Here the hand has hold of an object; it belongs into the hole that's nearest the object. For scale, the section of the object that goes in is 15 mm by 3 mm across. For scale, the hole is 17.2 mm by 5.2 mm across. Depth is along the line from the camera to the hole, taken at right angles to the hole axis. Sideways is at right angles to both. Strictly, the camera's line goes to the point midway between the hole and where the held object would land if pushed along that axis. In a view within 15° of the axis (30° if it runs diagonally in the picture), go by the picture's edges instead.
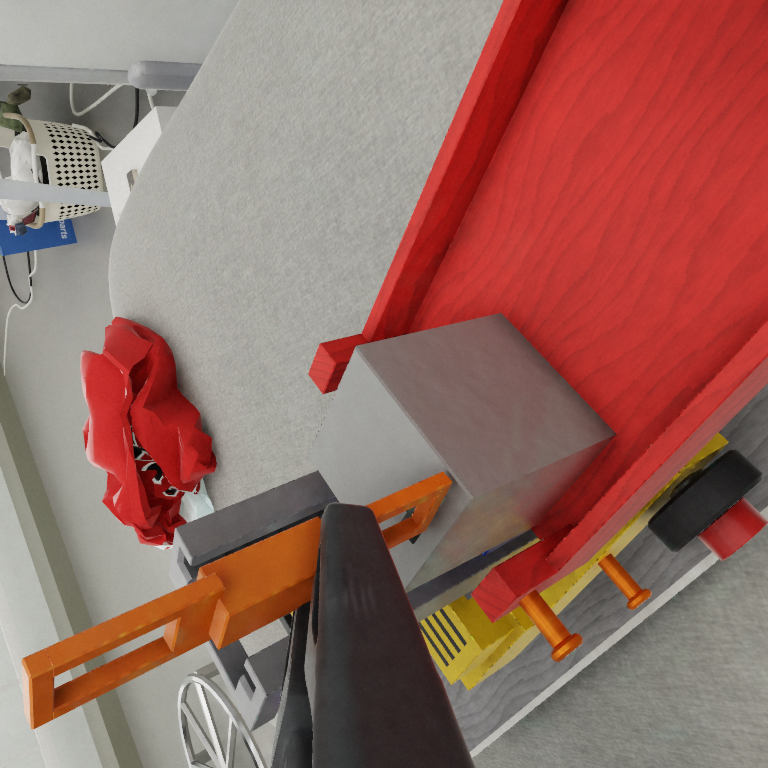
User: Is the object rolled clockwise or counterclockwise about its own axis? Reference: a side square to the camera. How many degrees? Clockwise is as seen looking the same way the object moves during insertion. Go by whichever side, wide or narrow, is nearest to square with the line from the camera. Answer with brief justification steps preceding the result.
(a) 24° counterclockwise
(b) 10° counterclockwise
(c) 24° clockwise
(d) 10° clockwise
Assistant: Across its leading end, its midline runs from (429, 495) to (439, 507)
Square to the camera, that would run from (431, 494) to (438, 508)
So it's rolled about 24° counterclockwise
=> a
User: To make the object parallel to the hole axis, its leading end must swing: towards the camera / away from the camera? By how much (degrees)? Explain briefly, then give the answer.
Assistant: If it were straight, the object would be seen about 52° from end-on
It's seen about 52° from end-on
Its tail end leans 52 - 52 = 0°
=> 0°
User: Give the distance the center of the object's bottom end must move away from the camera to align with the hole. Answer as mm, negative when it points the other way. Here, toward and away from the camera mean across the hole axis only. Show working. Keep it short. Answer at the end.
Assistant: Leading end at (434, 501), hole at (421, 511)
Gap along the axis ≈ 0.9 mm
Pushed straight in, it lands at (438, 499)
Its miss has a component of 20.0 px towards the camera
Scale that way ≈ 3.17 px/mm
Offset = 20.0 / 3.17 = 6.3 mm
=> 6.3
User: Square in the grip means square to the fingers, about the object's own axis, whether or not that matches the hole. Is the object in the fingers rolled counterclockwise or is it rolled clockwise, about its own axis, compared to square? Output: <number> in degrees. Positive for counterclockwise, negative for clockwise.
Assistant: -1
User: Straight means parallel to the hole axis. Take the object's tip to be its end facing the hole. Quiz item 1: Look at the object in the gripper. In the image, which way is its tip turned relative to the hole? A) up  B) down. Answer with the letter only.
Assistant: A
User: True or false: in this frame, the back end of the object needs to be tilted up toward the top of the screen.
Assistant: True
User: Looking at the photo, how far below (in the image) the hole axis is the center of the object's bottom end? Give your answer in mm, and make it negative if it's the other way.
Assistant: -0.8
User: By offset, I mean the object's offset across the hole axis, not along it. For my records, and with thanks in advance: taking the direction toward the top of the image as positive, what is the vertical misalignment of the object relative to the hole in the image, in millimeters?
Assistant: +0.8 mm
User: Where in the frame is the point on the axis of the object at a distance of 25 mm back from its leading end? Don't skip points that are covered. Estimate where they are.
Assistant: (329, 551)
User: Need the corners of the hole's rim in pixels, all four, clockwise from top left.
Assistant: (430, 475), (446, 496), (413, 545), (398, 524)
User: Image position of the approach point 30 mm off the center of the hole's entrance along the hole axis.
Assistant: (292, 567)
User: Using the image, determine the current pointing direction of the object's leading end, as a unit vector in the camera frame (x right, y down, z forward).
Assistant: [0.75, -0.24, 0.62]
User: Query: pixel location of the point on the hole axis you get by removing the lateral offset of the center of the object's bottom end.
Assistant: (418, 513)
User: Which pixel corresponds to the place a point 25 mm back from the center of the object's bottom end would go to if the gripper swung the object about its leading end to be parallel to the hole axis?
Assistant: (327, 547)
